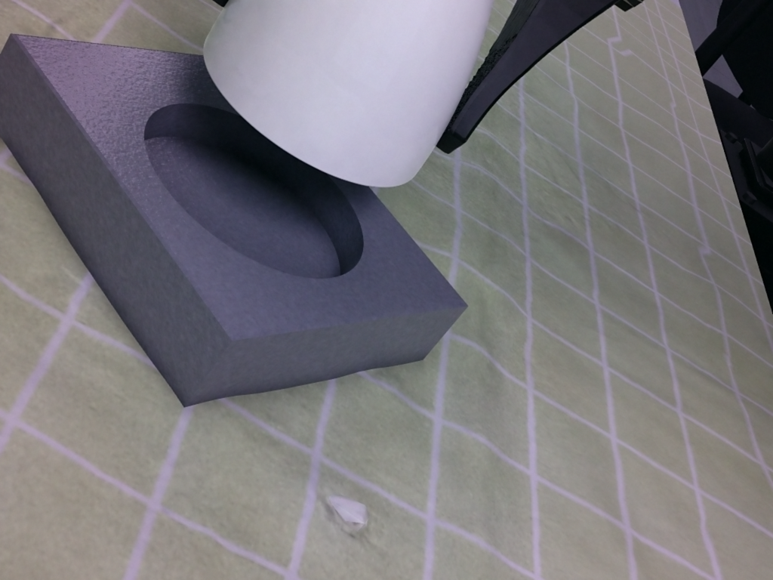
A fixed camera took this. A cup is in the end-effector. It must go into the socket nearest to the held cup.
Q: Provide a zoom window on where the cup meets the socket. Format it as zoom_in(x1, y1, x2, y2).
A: zoom_in(30, 0, 510, 480)
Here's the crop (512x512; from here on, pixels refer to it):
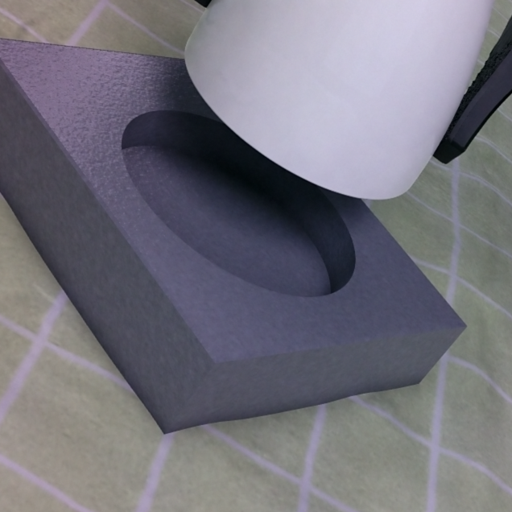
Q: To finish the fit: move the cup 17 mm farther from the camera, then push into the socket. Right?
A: Not yet. That move goes the wrong way. Move the cup 17 mm closer to the camera. Then guide it straight in.
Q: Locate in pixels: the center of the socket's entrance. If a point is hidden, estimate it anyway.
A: [242, 199]
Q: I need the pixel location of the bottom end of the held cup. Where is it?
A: [301, 113]
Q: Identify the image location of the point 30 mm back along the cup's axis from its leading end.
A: [353, 30]
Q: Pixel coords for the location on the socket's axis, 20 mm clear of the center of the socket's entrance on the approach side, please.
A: [277, 148]
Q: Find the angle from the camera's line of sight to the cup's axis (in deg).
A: 65°
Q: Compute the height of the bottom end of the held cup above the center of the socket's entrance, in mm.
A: 26 mm
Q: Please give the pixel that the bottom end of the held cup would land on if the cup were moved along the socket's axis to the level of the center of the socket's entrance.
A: [257, 177]
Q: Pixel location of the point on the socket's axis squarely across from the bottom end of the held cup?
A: [287, 133]
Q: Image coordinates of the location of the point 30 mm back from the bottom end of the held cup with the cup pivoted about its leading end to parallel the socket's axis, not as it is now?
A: [356, 31]
